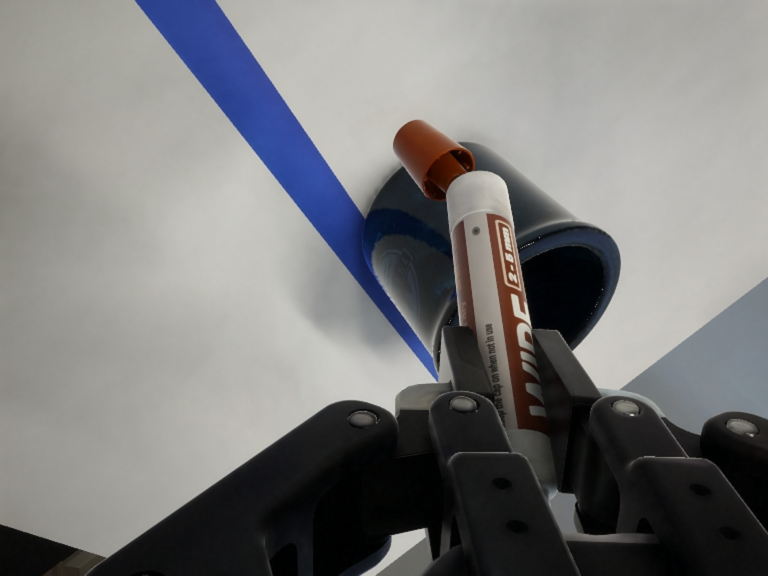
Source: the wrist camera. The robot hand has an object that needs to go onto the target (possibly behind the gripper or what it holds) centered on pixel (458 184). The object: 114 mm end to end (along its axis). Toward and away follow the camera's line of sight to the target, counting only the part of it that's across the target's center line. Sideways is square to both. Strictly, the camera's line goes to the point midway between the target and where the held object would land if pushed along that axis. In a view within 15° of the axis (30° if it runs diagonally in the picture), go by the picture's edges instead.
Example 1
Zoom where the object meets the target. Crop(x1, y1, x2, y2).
crop(390, 140, 570, 320)
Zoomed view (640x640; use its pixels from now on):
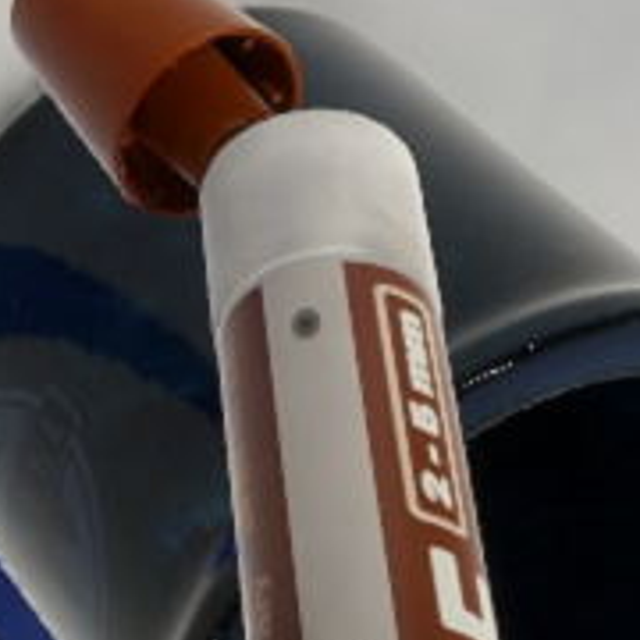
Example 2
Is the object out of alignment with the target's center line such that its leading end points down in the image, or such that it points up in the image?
up
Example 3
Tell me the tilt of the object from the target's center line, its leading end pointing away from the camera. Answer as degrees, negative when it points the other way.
12
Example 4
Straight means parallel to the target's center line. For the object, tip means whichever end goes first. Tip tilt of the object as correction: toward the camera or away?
As correction, the tip should be tilted 12° toward the camera.
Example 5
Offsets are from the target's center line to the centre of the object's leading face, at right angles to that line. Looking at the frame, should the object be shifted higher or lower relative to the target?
Lower
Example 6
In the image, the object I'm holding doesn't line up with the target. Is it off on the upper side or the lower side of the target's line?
upper
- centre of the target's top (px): [244, 159]
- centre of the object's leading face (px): [308, 189]
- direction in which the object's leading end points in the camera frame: [-0.01, -0.77, 0.63]
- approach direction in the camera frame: [-0.46, -0.61, 0.65]
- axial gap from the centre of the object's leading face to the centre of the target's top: 7 mm
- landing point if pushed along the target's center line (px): [263, 147]
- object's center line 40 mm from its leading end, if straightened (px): [611, 478]
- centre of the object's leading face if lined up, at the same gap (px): [288, 201]
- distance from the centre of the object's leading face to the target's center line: 2 mm
